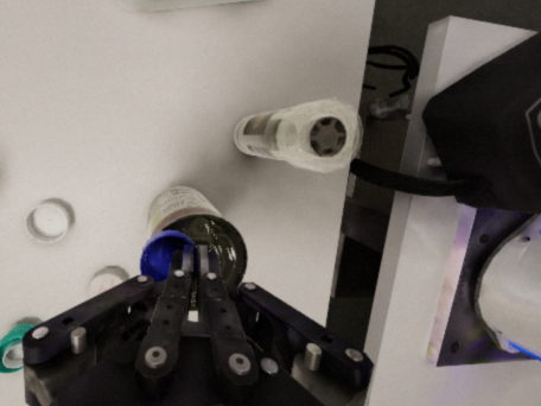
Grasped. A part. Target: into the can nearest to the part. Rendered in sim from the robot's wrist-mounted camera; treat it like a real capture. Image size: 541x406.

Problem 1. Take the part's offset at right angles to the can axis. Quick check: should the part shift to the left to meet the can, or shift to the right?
It should shift to the right.

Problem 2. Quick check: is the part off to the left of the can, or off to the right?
It's off to the left.

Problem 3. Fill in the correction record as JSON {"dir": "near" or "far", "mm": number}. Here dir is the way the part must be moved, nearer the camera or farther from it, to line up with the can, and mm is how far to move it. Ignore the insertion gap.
{"dir": "far", "mm": 13.6}

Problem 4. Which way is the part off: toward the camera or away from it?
Toward the camera, 13.6 mm.
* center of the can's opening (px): [198, 263]
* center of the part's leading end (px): [169, 255]
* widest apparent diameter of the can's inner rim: 102 px
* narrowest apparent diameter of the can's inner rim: 92 px
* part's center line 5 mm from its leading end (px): [169, 259]
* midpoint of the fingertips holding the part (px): [194, 257]
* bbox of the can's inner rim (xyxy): [146, 214, 246, 309]
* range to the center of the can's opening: 19.9 cm
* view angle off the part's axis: 26 degrees
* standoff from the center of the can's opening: 1.6 mm
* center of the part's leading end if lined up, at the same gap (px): [198, 264]
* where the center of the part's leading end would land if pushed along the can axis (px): [168, 254]
